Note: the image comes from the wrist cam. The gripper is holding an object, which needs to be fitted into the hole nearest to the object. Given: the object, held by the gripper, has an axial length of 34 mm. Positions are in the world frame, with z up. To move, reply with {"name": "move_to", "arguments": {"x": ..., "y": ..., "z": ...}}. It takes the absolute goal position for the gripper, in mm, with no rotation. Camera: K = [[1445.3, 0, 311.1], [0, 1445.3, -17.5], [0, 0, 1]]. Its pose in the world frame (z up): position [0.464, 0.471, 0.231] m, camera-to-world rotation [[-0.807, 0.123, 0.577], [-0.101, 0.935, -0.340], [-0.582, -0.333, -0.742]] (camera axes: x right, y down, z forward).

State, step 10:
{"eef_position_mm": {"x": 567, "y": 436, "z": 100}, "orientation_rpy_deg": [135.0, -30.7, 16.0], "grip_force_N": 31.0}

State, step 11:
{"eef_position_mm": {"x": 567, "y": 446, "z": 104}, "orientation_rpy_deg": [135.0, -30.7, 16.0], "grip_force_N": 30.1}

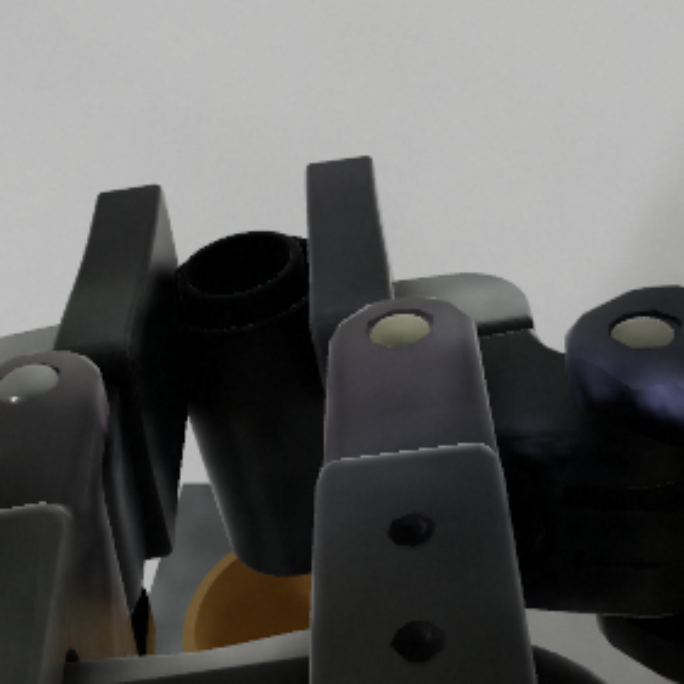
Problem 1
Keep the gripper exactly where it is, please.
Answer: {"name": "move_to", "arguments": {"x": 567, "y": 446, "z": 104}}
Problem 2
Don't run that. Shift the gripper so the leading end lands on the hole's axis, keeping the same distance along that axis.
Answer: {"name": "move_to", "arguments": {"x": 571, "y": 447, "z": 106}}
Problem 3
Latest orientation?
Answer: [135.0, -30.7, 16.0]
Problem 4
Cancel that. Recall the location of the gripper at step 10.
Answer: {"x": 567, "y": 436, "z": 100}
